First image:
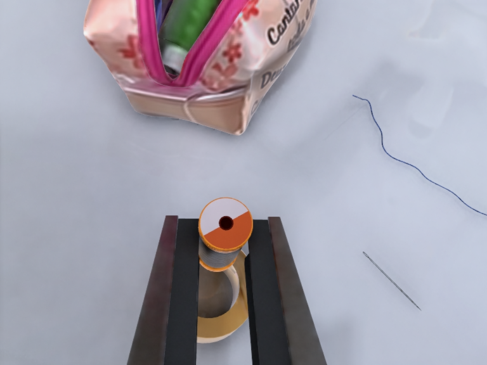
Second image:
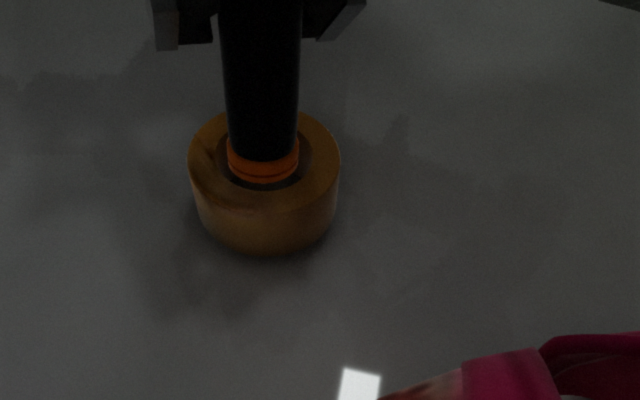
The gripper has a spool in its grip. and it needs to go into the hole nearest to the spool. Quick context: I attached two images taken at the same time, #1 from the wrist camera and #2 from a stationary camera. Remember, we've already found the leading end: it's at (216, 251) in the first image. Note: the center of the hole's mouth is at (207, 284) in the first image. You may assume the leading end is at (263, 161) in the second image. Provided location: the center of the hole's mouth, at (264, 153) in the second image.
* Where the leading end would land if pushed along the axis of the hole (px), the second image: (265, 187)
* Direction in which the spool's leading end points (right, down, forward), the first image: [-0.10, 0.28, 0.96]
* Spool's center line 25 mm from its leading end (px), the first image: (220, 241)
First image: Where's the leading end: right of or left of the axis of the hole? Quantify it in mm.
3 mm right
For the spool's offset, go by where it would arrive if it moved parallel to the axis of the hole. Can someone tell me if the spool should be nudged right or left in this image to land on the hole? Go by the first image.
It should be nudged left.
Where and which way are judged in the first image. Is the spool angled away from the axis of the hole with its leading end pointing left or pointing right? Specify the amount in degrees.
3° right
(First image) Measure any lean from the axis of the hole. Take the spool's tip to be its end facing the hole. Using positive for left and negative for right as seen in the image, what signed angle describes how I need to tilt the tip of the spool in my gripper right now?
3°
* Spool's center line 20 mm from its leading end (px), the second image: (261, 92)
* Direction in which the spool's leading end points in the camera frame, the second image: [-0.06, 0.71, 0.70]
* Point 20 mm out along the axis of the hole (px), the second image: (260, 98)
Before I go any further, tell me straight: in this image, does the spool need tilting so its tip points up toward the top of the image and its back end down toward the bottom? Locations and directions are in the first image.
No
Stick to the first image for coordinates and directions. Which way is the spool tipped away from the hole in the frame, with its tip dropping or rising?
rising
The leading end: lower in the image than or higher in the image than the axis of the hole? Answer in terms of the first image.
Higher
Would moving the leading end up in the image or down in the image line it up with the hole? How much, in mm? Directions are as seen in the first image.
12 mm down
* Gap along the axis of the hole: 10 mm
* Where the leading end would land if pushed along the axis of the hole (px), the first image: (214, 256)
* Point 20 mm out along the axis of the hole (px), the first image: (212, 274)
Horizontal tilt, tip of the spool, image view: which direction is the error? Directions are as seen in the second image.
Left
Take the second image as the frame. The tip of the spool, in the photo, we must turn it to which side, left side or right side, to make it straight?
right
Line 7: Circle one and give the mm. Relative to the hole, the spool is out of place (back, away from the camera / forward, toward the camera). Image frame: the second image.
Forward, toward the camera, 13 mm
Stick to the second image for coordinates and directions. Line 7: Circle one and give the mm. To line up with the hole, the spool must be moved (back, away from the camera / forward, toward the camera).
Back, away from the camera, 13 mm
